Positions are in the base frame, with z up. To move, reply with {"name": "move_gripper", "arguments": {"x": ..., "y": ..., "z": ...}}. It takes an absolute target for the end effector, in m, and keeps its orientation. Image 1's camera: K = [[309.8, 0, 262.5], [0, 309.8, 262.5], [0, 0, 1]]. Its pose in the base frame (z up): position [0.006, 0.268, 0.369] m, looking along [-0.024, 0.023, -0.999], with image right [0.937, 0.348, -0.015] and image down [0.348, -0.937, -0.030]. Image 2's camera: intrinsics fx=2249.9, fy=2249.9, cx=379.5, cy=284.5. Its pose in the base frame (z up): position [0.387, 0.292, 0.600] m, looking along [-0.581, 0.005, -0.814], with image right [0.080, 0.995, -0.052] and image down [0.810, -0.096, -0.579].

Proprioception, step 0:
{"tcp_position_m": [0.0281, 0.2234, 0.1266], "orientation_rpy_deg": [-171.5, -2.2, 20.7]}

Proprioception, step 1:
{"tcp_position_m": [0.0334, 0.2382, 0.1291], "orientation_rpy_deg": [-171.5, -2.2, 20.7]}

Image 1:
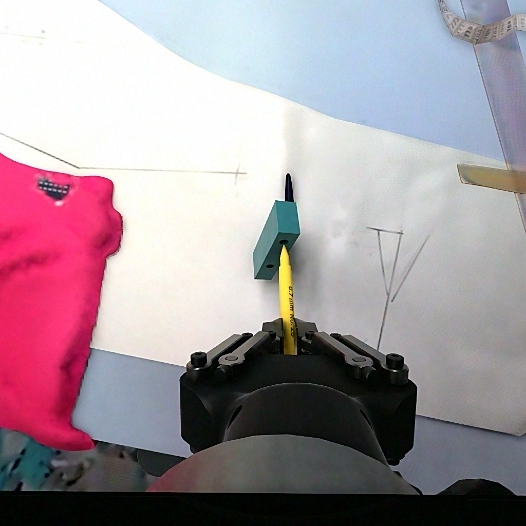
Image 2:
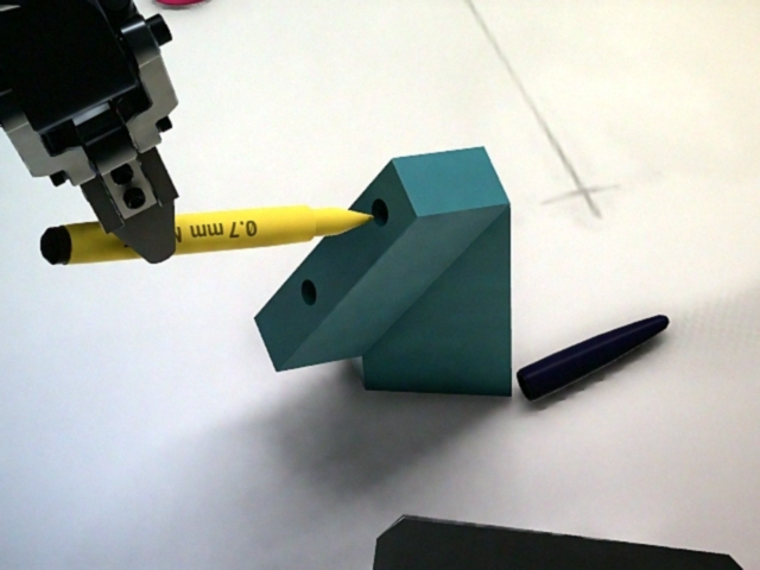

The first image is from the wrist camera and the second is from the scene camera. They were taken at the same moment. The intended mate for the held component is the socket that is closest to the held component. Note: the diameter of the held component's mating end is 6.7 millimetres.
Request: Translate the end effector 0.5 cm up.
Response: {"name": "move_gripper", "arguments": {"x": 0.0334, "y": 0.2382, "z": 0.1341}}
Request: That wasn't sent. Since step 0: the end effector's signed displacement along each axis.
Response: [0.0053, 0.0148, 0.0025]
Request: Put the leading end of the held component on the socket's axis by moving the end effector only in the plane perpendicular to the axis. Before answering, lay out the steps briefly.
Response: Now at [0.0334, 0.2382, 0.1291]
Move by [-0.0003, 0.0006, 0.0015]
x: 0.0334 - 0.0003 = 0.0331
y: 0.2382 + 0.0006 = 0.2388
z: 0.1291 + 0.0015 = 0.1306
=> {"name": "move_gripper", "arguments": {"x": 0.0331, "y": 0.2388, "z": 0.1306}}
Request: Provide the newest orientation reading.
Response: [-171.5, -2.2, 20.7]
